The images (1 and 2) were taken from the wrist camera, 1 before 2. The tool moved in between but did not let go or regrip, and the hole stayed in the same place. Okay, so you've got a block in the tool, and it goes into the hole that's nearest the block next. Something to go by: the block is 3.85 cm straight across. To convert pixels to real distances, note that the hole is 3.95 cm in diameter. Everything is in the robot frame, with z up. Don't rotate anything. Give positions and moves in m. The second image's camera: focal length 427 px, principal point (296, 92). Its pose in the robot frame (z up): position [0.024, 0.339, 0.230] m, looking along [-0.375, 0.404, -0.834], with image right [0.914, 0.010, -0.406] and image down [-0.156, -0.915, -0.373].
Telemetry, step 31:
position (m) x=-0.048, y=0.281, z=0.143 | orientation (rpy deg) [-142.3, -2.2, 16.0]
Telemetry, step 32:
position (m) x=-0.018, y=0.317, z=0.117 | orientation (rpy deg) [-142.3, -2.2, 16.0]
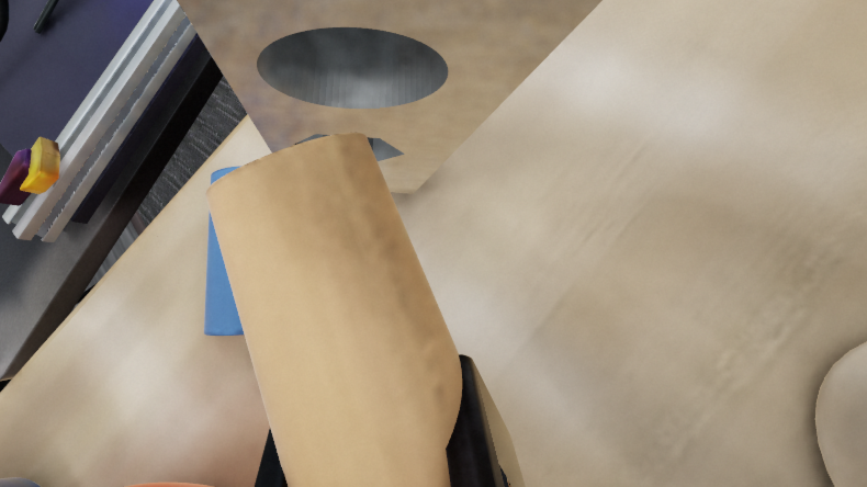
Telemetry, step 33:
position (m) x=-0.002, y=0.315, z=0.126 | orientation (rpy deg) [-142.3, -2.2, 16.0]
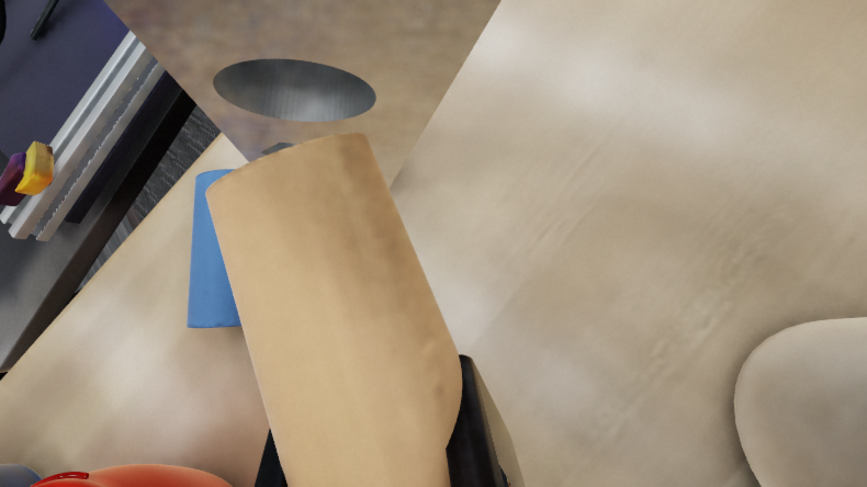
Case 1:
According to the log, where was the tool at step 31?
x=-0.048, y=0.281, z=0.143
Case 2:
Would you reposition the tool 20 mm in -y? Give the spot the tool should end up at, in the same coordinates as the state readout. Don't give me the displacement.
x=-0.002, y=0.295, z=0.126
